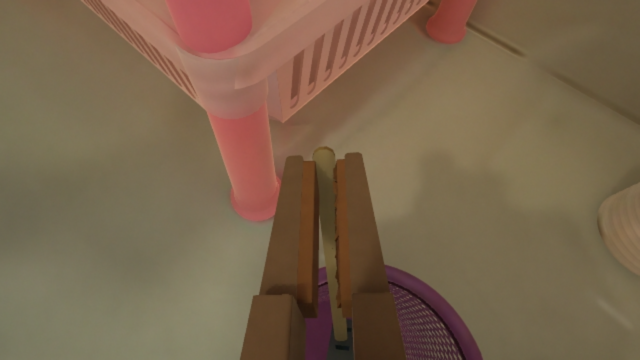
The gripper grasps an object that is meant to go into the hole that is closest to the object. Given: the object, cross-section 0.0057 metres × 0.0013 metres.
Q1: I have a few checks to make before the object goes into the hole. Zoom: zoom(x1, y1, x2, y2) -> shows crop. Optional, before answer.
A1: zoom(290, 260, 390, 360)
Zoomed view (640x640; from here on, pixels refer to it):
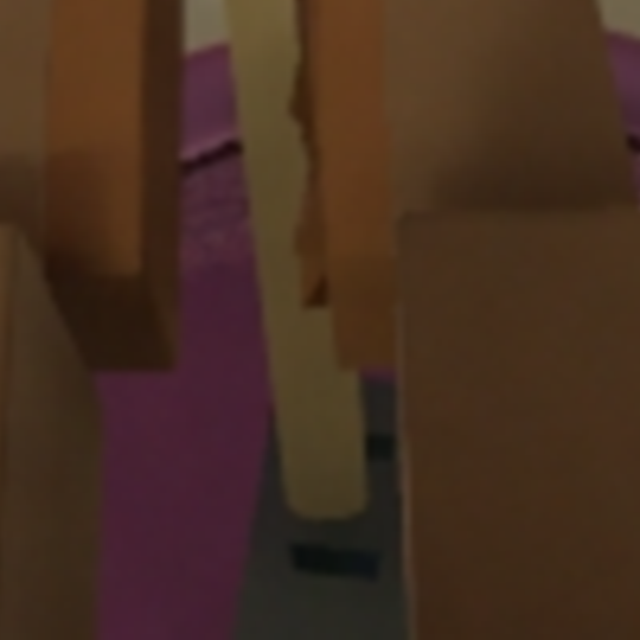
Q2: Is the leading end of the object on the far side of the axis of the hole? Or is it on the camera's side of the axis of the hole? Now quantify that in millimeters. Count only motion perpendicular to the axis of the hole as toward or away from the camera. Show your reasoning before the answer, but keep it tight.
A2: Leading end at [328, 509], hole at [333, 561]
Gap along the axis ≈ 1.7 mm
Pushed straight in, it lands at [329, 524]
Its miss has a component of 36.9 px away from the camera
Scale that way ≈ 12.67 px/mm
Offset = 36.9 / 12.67 = 2.9 mm
=> 2.9 mm to the far side
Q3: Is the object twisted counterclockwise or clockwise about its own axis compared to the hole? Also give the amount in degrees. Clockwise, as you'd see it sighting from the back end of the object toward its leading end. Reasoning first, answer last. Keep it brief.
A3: Across its leading end, its midline runs from [294, 510] to [362, 508]
Matched to the hole, that would run from [294, 504] to [362, 514]
So it's rolled about 9° counterclockwise
=> 9 deg counterclockwise
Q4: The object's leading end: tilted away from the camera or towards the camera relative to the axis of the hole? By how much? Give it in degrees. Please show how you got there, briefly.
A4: If it were straight, the object would be seen about 37° from end-on
It's seen about 23° from end-on
Its back end leans 37 - 23 = 14° towards the camera, so its leading end points away from the camera
=> 14 deg away
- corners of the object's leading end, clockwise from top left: [293, 501], [362, 499], [363, 517], [294, 520]
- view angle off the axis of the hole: 36 deg
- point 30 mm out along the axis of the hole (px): [301, 253]
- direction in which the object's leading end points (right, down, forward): [0.08, 0.76, 0.65]
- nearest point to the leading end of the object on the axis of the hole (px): [331, 546]
